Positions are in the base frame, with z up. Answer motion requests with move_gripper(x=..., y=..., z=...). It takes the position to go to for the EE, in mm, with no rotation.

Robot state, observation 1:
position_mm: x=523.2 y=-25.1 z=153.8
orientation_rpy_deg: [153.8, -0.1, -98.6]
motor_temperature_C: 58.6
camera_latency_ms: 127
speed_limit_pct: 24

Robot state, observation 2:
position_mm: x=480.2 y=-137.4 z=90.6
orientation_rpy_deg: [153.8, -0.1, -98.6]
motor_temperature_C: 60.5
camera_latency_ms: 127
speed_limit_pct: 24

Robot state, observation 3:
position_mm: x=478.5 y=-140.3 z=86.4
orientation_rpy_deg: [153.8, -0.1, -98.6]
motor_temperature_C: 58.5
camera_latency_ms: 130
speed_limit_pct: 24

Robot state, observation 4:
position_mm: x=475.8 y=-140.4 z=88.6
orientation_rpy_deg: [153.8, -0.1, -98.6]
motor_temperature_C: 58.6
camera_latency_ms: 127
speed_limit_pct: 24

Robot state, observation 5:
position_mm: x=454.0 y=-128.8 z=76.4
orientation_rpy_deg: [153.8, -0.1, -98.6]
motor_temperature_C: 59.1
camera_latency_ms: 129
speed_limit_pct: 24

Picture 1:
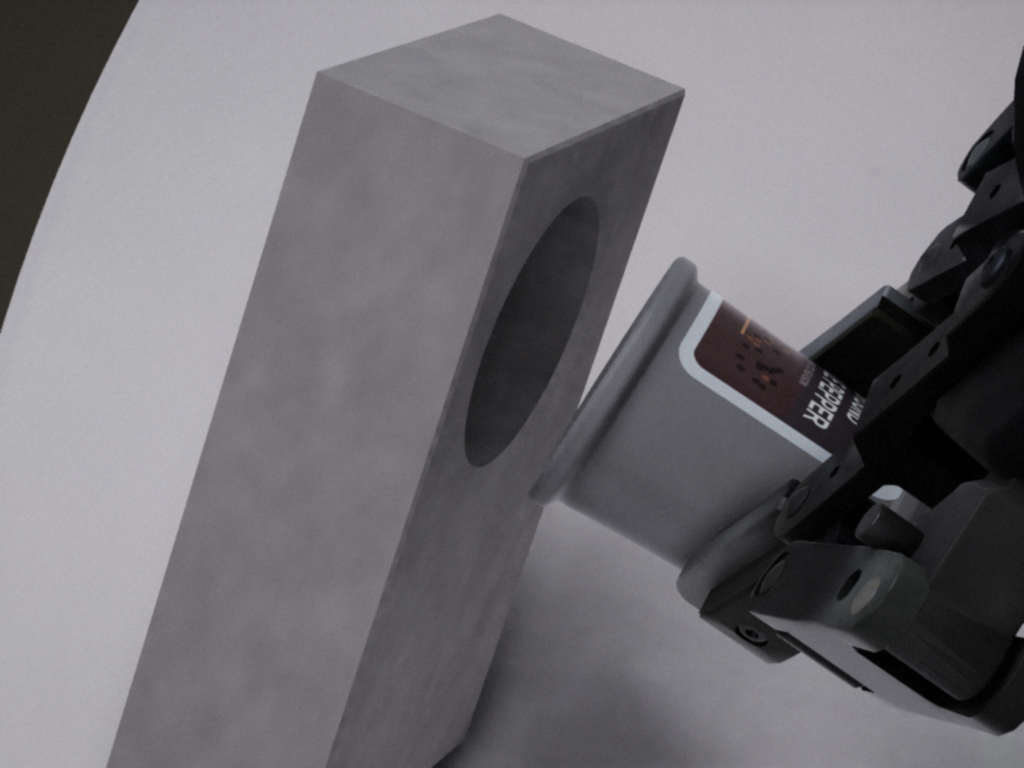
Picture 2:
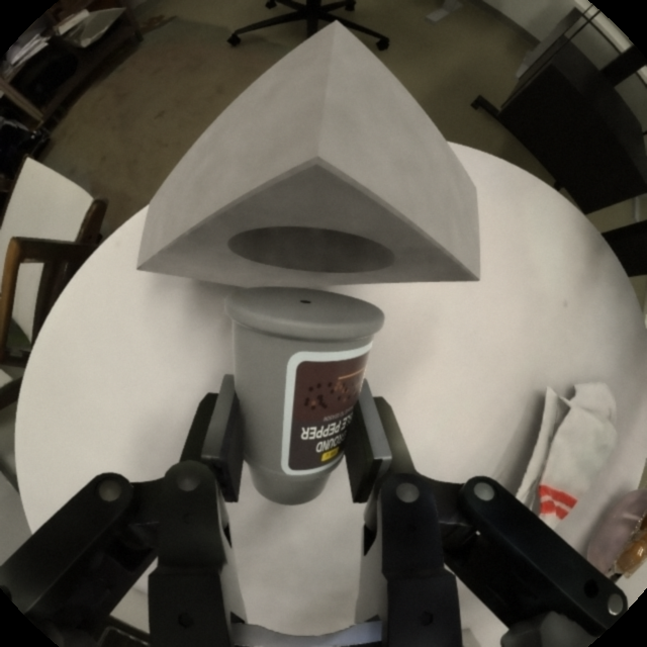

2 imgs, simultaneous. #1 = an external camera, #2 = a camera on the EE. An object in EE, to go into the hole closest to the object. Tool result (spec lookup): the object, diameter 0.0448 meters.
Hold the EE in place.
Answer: move_gripper(x=454.0, y=-128.8, z=76.4)
